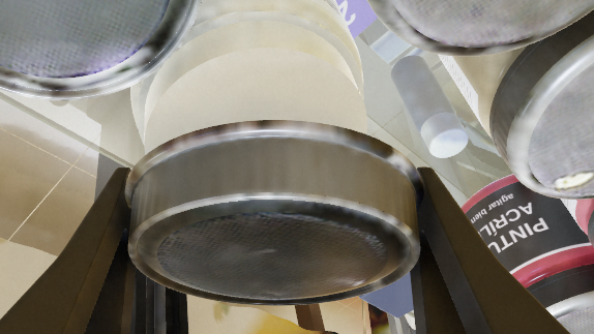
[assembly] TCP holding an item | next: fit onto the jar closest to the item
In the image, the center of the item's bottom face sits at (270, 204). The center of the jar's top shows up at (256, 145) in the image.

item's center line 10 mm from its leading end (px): (270, 241)
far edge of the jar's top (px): (270, 218)
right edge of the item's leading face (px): (422, 198)
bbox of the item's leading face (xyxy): [125, 119, 423, 258]
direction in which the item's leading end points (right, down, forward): [0.04, -0.89, 0.46]
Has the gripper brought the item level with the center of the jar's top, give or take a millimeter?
no
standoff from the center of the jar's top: 23.1 mm
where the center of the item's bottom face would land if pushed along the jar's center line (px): (258, 143)
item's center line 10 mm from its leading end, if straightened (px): (276, 235)
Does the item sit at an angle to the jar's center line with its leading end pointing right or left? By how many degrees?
10° right
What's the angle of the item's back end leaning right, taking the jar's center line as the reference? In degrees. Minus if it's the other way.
-10
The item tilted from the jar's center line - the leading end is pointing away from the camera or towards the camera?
towards
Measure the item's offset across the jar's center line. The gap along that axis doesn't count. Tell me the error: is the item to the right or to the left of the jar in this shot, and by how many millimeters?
To the right, 0.8 millimeters
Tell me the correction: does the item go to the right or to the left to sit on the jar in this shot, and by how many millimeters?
To the left, 0.8 millimeters
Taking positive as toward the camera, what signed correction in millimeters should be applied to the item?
-0.8 mm
